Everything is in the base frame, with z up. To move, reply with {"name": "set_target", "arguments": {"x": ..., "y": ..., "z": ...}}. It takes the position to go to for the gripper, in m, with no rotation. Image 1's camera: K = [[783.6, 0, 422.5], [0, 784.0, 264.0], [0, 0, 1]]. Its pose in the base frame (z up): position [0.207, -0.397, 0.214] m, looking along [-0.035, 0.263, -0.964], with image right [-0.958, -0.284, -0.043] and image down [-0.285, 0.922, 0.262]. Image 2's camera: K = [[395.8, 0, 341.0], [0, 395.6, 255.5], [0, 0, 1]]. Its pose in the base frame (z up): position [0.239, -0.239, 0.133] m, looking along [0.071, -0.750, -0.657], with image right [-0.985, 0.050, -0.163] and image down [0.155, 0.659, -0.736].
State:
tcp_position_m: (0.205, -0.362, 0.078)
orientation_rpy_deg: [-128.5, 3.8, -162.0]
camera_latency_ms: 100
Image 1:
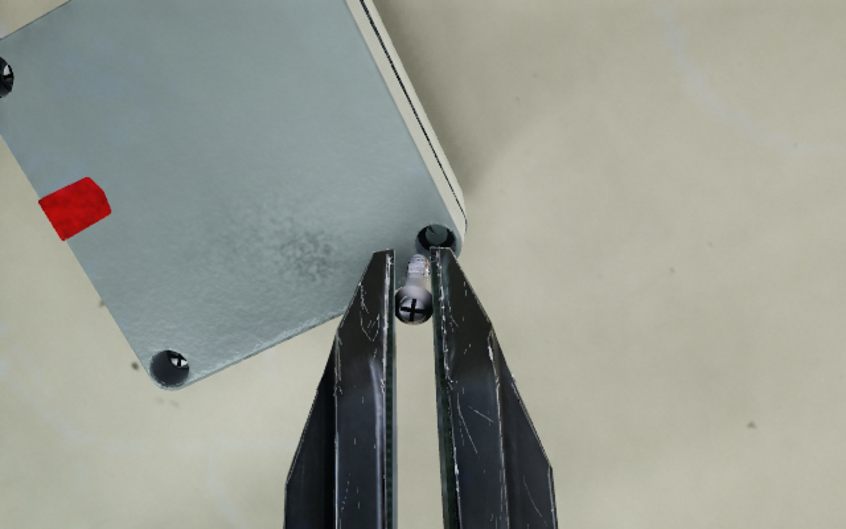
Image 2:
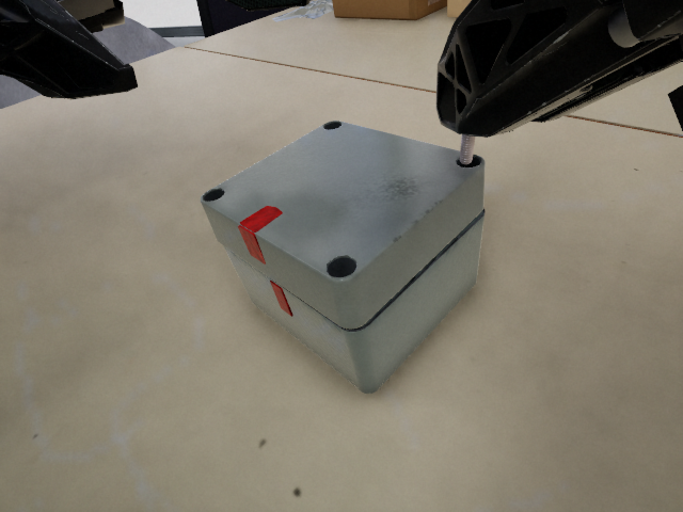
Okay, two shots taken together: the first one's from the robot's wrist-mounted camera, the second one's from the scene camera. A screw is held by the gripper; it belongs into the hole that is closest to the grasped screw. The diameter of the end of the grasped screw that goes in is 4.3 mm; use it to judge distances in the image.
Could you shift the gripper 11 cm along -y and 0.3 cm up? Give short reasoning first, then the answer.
Now at (0.205, -0.362, 0.078)
Move by (0.000, -0.110, 0.003)
x: 0.205 + 0.000 = 0.205
y: -0.362 - 0.110 = -0.472
z: 0.078 + 0.003 = 0.081
Answer: {"name": "set_target", "arguments": {"x": 0.205, "y": -0.472, "z": 0.081}}
